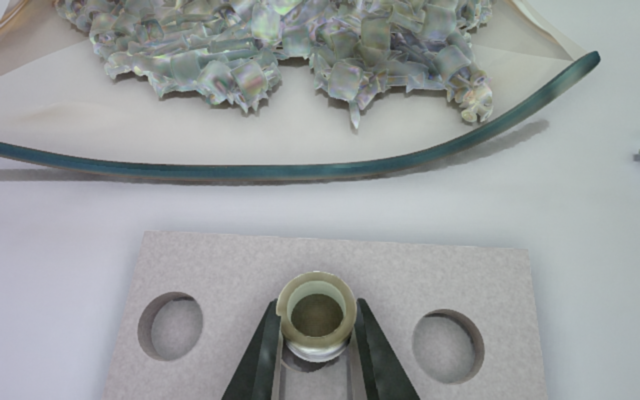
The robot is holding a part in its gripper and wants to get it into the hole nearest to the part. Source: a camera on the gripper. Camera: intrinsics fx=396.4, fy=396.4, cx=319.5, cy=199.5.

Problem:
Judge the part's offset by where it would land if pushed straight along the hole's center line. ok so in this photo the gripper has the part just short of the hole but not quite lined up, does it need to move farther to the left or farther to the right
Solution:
farther to the left

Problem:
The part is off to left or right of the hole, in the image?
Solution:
Right

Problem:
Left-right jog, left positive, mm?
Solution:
3 mm

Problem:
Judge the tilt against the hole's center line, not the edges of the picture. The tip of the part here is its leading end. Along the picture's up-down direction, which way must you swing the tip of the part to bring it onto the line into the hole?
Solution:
Upward

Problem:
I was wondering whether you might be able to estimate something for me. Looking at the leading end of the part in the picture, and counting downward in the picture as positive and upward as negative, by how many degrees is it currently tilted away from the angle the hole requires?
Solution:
+12°

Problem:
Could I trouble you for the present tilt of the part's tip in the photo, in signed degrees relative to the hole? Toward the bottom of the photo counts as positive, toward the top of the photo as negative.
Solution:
+12°

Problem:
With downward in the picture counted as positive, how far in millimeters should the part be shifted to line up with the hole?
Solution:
+1 mm

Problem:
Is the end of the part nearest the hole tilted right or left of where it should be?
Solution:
left

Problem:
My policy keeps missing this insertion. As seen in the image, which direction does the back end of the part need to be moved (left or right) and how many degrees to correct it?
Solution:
Left, 3 degrees
